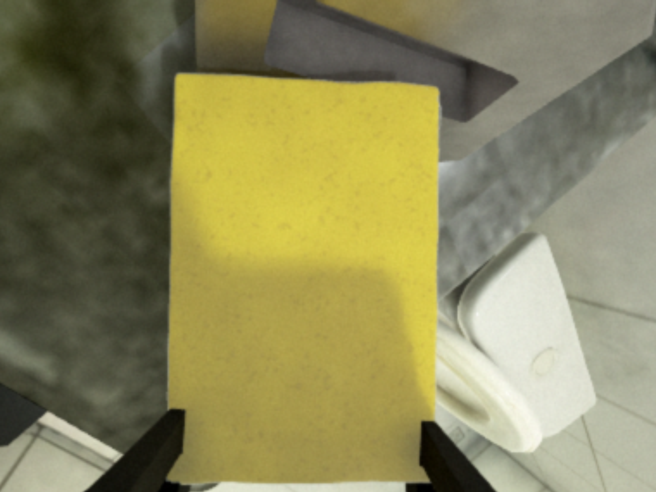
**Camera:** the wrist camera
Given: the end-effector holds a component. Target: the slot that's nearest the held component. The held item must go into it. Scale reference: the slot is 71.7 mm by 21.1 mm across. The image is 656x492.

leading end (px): x=308, y=101
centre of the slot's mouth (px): x=395, y=71
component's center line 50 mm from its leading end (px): x=305, y=273
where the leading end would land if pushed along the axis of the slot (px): x=308, y=78
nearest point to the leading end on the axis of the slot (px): x=394, y=95
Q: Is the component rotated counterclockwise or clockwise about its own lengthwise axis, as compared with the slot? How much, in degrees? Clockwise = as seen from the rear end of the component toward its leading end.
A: counterclockwise, 17°
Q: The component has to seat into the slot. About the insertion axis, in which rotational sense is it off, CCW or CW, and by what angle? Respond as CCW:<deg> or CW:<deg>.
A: CCW:17
